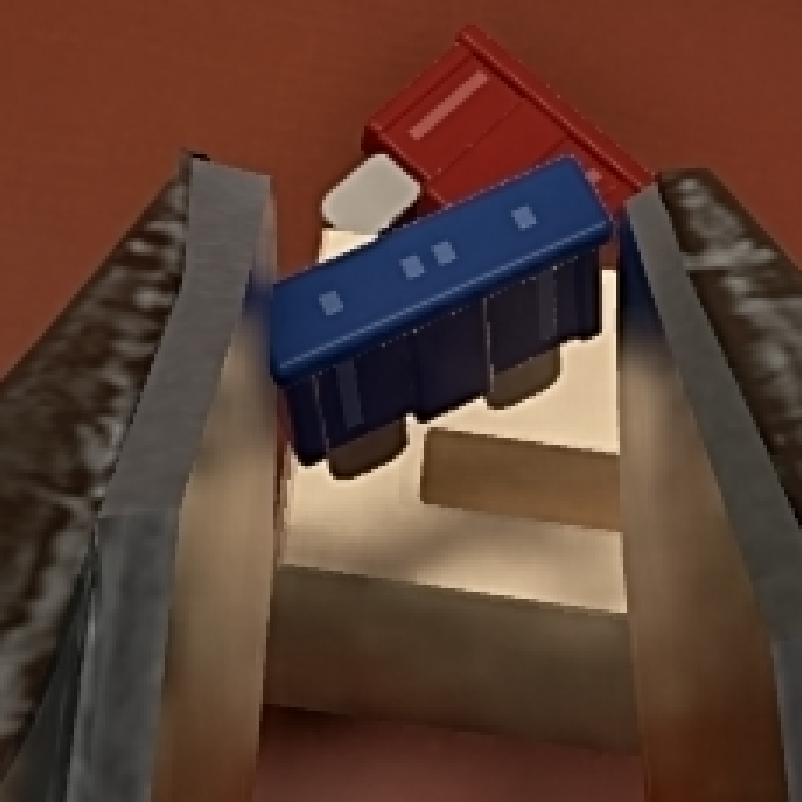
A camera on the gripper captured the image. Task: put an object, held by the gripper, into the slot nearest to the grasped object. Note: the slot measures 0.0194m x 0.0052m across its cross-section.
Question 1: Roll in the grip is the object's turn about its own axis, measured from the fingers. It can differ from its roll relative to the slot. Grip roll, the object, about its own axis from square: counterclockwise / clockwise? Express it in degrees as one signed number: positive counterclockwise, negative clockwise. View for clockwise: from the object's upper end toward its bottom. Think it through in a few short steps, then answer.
Across its bottom, its midline runs from (333, 483) to (558, 379)
Square in the fingers, that would run from (323, 434) to (571, 427)
So it's rolled about 25° counterclockwise
=> 25
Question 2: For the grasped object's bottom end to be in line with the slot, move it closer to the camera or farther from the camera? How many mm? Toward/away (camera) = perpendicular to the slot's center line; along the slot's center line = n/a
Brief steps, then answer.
Bottom at (447, 430), slot at (575, 486)
Gap along the axis ≈ 15.8 mm
Pushed straight in, it lands at (414, 546)
Its miss has a component of 110.3 px closer to the camera
Scale that way ≈ 15.16 px/mm
Offset = 110.3 / 15.16 = 7.3 mm
=> 7.3 mm farther
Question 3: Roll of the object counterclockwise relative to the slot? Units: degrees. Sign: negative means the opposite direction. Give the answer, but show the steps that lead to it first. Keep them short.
Across its bottom, its midline runs from (333, 483) to (558, 379)
Matched to the slot, that would run from (324, 422) to (571, 439)
So it's rolled about 31° counterclockwise
=> 31
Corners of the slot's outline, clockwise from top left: (425, 425), (729, 469), (727, 547), (417, 503)
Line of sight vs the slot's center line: 27°
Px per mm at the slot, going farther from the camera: 14.8
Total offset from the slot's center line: 11.0 mm
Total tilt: 10°
